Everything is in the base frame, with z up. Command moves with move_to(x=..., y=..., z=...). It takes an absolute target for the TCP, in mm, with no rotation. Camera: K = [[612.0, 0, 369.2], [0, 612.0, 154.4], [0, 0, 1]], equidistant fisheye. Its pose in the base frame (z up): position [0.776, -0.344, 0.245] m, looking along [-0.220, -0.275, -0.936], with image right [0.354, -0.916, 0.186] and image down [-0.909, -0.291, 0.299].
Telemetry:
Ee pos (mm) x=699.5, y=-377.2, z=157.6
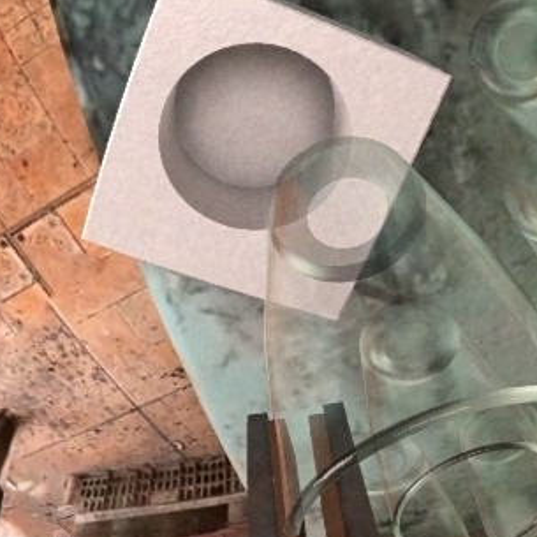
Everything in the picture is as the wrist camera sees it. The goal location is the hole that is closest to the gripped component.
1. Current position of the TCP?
x=699.5, y=-377.2, z=157.6
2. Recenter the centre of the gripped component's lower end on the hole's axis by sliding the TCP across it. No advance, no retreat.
move_to(x=707.5, y=-346.8, z=157.6)
